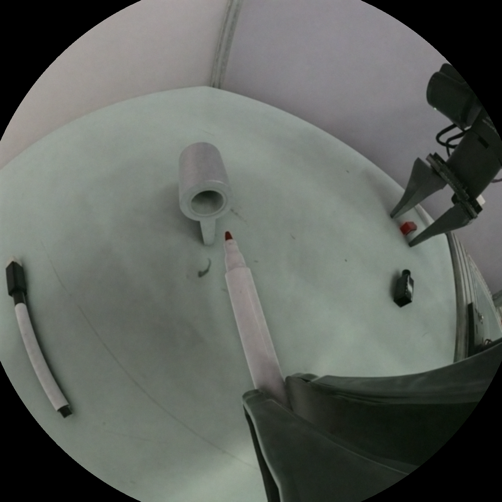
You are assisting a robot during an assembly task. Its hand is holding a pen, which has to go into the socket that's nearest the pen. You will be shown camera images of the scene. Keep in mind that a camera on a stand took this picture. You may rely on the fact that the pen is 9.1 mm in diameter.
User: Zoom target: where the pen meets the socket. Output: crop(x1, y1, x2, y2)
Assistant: crop(150, 170, 310, 330)
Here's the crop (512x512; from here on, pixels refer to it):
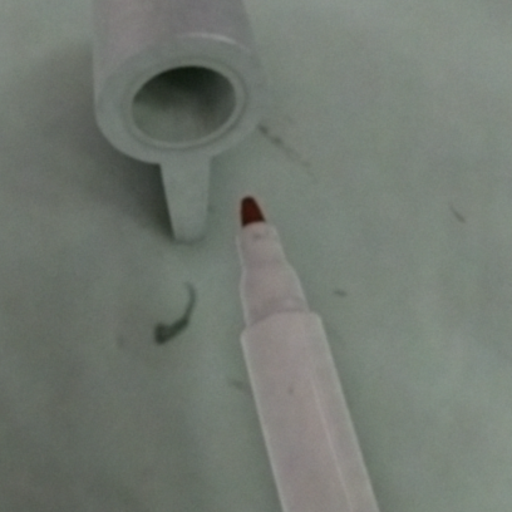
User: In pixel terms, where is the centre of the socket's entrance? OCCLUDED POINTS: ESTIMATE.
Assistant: (184,106)
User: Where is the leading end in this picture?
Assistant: (247,199)
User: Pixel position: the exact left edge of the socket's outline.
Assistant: (132,119)
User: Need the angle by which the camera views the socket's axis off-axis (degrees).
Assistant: 44
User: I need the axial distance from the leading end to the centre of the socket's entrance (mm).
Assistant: 15.1
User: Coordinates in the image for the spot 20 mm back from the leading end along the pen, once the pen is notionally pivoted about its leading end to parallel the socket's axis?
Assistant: (286,342)
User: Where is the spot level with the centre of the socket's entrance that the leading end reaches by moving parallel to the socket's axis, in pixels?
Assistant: (225,115)
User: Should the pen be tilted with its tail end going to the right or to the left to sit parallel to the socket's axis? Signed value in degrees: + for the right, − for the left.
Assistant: 1
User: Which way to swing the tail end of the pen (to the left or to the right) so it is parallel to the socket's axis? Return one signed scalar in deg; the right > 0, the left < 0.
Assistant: 1
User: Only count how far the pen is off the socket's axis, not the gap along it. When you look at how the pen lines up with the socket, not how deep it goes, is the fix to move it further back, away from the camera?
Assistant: No
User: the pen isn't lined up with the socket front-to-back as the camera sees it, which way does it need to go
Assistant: forward, toward the camera
